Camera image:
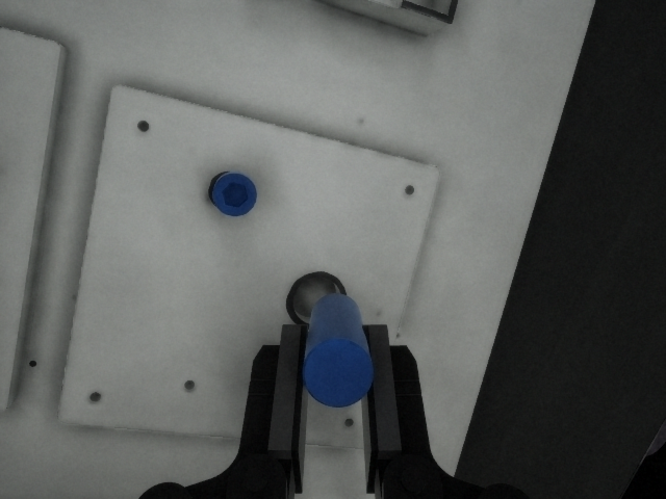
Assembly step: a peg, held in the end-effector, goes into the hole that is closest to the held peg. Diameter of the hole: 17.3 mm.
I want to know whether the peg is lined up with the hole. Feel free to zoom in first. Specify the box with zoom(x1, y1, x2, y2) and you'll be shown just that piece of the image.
zoom(270, 250, 460, 440)
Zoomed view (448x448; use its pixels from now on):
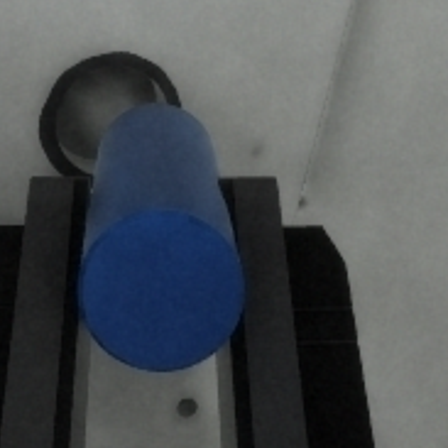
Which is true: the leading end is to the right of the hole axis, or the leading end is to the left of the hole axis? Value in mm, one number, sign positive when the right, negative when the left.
2.0
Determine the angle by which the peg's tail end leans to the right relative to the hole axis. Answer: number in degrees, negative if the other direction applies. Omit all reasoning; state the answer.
-14
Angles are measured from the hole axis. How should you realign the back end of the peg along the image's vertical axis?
Tilt it down
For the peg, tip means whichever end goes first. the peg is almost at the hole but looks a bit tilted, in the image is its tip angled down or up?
its tip is angled down.
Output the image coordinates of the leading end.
[156, 159]
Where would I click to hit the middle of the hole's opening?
[112, 121]
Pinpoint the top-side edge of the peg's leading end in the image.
[156, 102]
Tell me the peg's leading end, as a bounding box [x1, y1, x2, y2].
[97, 102, 215, 217]
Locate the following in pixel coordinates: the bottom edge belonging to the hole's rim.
[113, 177]
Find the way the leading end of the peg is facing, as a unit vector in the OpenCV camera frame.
[0.00, -0.12, 0.99]
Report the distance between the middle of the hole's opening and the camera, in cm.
18.4 cm
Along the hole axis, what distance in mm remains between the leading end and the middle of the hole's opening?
18.9 mm
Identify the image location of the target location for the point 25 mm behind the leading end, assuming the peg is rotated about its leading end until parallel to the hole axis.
[208, 229]
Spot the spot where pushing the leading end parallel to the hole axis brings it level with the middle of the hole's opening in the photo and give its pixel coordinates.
[126, 119]
